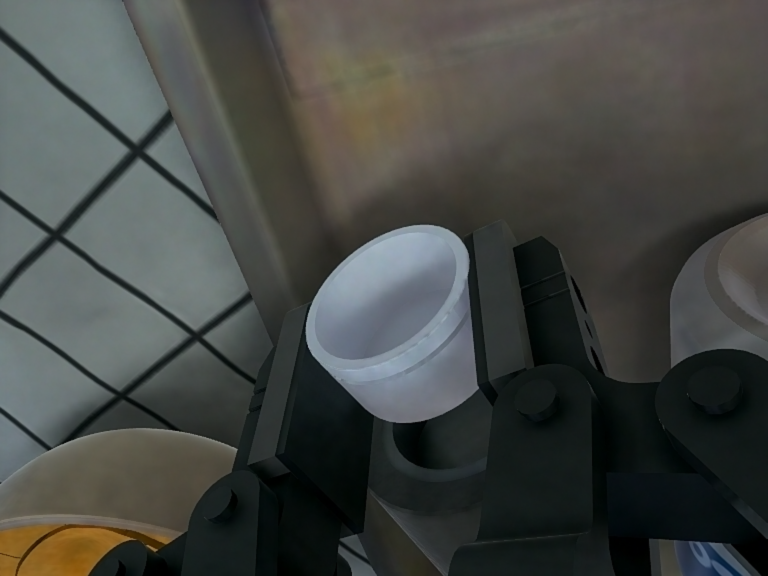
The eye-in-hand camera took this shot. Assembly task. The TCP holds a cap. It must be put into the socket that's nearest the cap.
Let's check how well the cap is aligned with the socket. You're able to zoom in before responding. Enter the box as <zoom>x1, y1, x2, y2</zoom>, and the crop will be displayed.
<zoom>290, 200, 610, 520</zoom>
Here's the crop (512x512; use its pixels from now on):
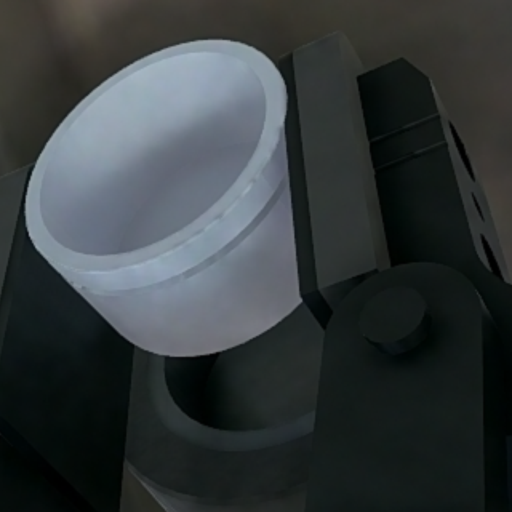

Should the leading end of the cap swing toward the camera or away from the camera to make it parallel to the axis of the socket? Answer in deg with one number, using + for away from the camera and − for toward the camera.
-7

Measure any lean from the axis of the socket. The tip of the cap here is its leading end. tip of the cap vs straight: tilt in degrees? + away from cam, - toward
+7°

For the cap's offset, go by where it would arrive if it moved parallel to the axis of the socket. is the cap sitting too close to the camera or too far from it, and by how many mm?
too close to the camera, 3 mm

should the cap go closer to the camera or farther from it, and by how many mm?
farther from the camera, 3 mm

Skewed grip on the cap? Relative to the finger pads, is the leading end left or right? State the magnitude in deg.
0 degrees

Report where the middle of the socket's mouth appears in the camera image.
(277, 321)

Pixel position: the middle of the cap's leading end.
(223, 242)

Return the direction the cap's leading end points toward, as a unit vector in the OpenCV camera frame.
[0.50, 0.63, 0.59]

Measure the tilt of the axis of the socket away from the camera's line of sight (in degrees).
50 degrees

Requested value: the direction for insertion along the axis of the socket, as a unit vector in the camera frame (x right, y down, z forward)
[0.50, 0.72, 0.49]

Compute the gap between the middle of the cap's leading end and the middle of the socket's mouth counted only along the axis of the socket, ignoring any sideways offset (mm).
17 mm

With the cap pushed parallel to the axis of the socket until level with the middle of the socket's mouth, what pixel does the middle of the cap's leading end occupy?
(288, 336)
